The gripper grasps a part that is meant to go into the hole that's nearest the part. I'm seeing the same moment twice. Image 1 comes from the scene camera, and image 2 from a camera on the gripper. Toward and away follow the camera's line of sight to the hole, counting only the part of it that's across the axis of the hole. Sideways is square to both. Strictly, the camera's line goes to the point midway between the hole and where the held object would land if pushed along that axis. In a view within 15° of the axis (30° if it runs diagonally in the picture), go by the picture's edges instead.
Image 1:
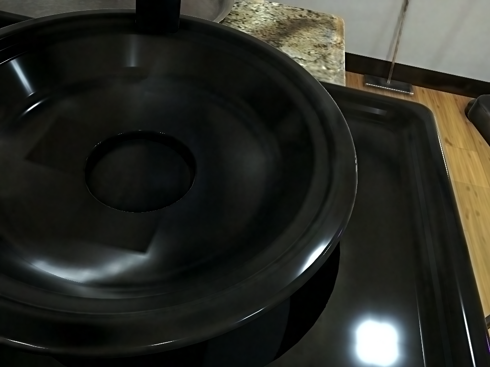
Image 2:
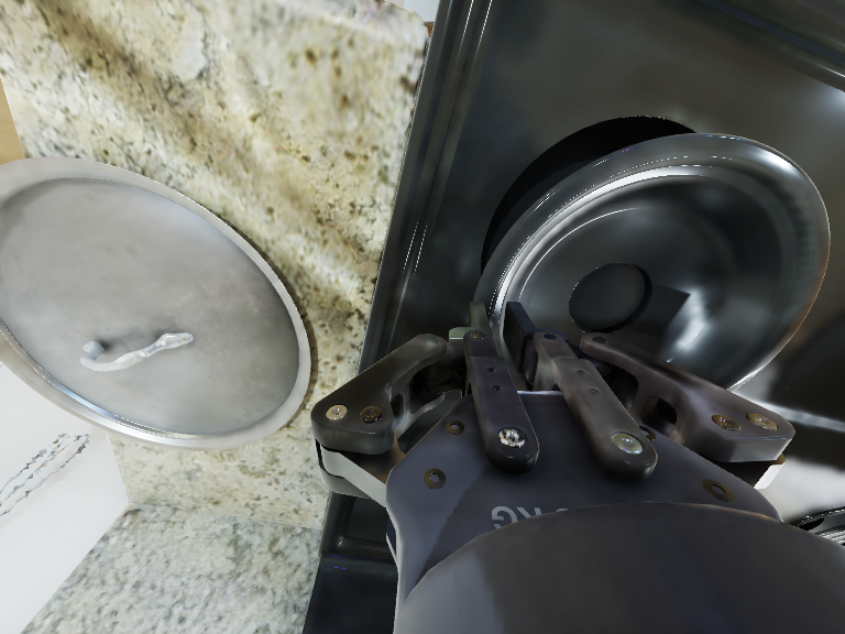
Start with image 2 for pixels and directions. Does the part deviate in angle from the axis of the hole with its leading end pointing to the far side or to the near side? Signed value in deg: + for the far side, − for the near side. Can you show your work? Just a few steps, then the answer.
Leading end at (605, 297)
30 mm back along its center line: (633, 319)
If it were straight, that would be at (632, 319)
The difference has a component of 0.5 px to the far side
At about 1.45 px/mm, that's 0.5 / 1.45 = 0.3 mm
Its tail end leans asin(0.3 / 30) = 1° that way, so its leading end points to the near side
=> -1
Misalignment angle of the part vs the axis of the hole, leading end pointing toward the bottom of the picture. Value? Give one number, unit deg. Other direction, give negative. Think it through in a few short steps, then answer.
Leading end at (605, 297)
30 mm back along its center line: (633, 319)
If it were straight, that would be at (632, 319)
The difference has a component of 1.3 px toward the top of the picture
At about 1.94 px/mm, that's 1.3 / 1.94 = 0.7 mm
Its tail end leans asin(0.7 / 30) = 1° that way, so its leading end points toward the bottom of the picture
=> +1
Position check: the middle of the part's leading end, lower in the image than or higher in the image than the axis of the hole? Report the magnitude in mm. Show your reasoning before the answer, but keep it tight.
Leading end at (605, 297), hole at (599, 258)
Gap along the axis ≈ 26.1 mm
Pushed straight in, it lands at (587, 281)
Its miss has a component of 26.6 px toward the bottom of the picture
Scale that way ≈ 1.56 px/mm
Offset = 26.6 / 1.56 = 17.1 mm
=> Lower, 17.1 mm
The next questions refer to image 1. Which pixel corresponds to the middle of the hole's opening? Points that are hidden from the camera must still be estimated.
(180, 216)
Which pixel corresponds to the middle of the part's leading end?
(142, 174)
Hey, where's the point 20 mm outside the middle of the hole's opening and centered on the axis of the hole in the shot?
(180, 190)
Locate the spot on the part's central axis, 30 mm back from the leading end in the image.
(138, 124)
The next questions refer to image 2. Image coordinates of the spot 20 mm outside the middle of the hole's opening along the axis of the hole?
(614, 267)
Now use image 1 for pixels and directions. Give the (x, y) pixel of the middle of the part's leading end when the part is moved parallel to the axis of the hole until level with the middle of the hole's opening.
(144, 210)
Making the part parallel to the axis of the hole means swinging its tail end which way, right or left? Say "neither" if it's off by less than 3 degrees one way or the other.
neither
